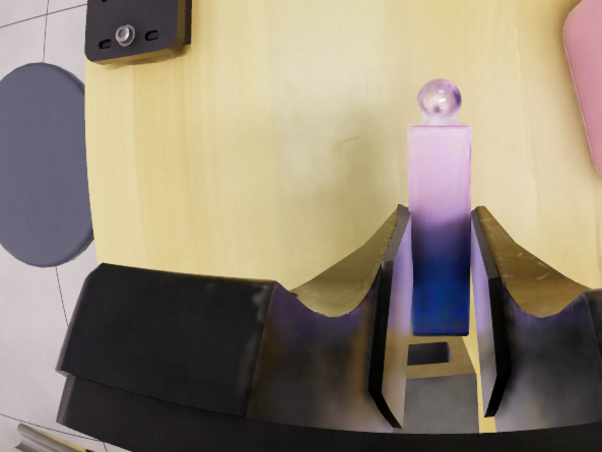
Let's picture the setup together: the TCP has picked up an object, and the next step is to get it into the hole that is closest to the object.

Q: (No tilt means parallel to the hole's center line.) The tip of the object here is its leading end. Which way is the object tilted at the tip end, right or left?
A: Left
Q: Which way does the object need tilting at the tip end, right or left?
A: Right
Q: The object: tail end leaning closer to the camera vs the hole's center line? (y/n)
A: Yes
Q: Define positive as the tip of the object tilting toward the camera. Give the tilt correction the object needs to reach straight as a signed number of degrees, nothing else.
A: 8
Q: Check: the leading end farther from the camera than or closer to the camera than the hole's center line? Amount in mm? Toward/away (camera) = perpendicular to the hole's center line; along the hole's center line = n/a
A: 7.1 mm closer
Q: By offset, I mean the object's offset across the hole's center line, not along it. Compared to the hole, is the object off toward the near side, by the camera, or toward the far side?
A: Toward the near side, 7.1 mm.
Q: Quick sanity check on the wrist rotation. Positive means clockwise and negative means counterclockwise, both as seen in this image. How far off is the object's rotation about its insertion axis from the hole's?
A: 5°
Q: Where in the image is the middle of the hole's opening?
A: [423, 353]
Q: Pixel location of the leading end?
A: [440, 324]
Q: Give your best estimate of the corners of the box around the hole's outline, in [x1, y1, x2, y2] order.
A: [396, 341, 453, 366]
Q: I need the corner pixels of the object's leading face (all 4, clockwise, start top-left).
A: [414, 312], [466, 311], [469, 336], [411, 337]
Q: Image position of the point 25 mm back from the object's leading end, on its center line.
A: [440, 257]
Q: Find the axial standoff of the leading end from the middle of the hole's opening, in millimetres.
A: 14.0
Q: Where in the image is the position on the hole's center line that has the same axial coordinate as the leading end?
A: [420, 318]
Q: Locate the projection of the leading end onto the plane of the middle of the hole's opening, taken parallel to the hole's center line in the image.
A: [442, 360]
